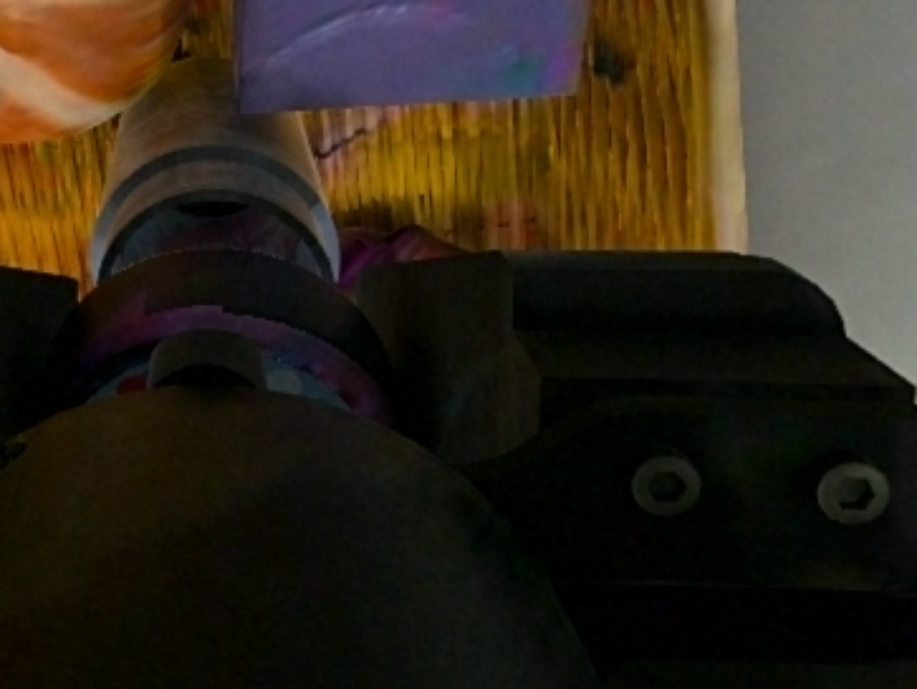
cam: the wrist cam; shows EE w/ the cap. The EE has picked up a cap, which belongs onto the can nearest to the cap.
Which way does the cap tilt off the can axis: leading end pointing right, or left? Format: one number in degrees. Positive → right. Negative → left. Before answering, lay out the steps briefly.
Leading end at [216, 400]
10 mm back along its center line: [216, 447]
If it were straight, that would be at [217, 443]
The difference has a component of 0.9 px left
At about 7.6 px/mm, that's 0.9 / 7.6 = 0.1 mm
Its tail end leans asin(0.1 / 10) = 1° that way, so its leading end points right
Answer: 1
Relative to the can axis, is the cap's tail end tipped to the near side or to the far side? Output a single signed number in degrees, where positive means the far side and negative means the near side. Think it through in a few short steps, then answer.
Leading end at [216, 400]
10 mm back along its center line: [216, 447]
If it were straight, that would be at [217, 443]
The difference has a component of 3.6 px to the far side
At about 6.5 px/mm, that's 3.6 / 6.5 = 0.6 mm
Its tail end leans asin(0.6 / 10) = 3° that way, so its leading end points to the near side
Answer: 3
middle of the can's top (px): [215, 300]
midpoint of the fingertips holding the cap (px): [215, 294]
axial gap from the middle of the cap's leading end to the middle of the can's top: 28.5 mm
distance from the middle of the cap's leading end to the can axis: 0.6 mm
